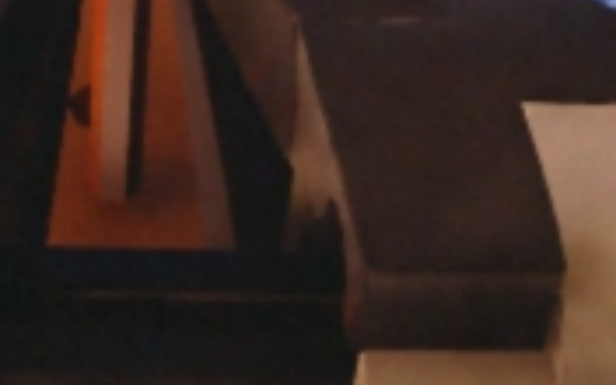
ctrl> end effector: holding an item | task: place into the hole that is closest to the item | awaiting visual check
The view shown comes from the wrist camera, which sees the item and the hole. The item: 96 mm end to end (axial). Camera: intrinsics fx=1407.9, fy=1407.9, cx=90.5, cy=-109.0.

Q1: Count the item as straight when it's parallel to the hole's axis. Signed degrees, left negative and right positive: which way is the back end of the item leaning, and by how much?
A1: -9°

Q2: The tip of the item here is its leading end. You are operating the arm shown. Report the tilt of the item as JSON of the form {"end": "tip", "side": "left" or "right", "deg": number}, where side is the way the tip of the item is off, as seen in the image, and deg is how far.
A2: {"end": "tip", "side": "right", "deg": 9}

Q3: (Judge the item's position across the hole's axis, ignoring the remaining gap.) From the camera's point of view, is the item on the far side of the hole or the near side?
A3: The near side

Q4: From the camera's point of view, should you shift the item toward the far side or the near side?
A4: The far side

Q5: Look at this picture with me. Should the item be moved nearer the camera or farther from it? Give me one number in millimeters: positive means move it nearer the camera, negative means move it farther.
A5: -17 mm

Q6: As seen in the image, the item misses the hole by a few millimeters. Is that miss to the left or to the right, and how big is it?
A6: To the right, 5 mm

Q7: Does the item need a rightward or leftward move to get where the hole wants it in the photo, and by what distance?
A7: Leftward, 5 mm
